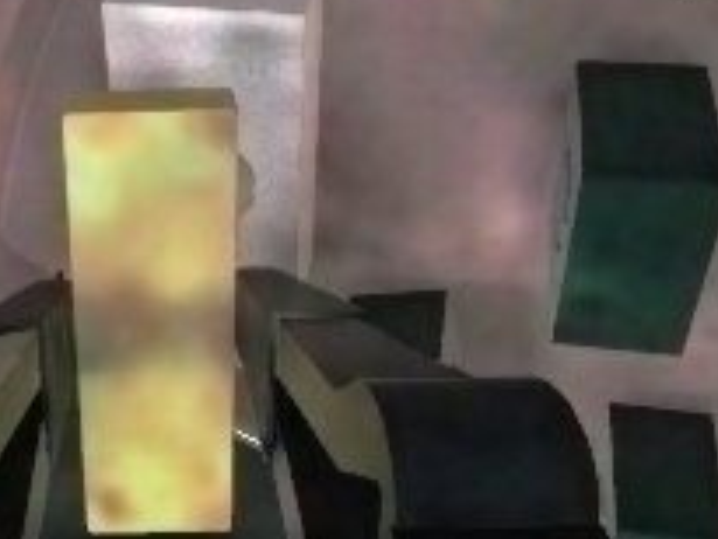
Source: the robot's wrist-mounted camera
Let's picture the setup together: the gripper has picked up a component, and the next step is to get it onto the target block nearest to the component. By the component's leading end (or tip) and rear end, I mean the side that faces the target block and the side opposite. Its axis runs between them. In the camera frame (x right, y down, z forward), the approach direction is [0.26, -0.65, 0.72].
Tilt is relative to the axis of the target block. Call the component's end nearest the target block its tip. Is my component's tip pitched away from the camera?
Yes.
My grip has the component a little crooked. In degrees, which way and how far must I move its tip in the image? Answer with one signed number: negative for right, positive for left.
-10°
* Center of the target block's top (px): (203,184)
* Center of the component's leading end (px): (154,313)
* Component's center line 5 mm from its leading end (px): (154,328)
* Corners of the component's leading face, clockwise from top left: (65,91), (233,87), (227,495), (89,498)
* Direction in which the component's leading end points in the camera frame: [0.01, -0.48, 0.88]
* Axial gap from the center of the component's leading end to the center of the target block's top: 35.9 mm
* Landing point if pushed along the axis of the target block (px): (202,183)
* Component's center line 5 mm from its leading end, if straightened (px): (146,334)
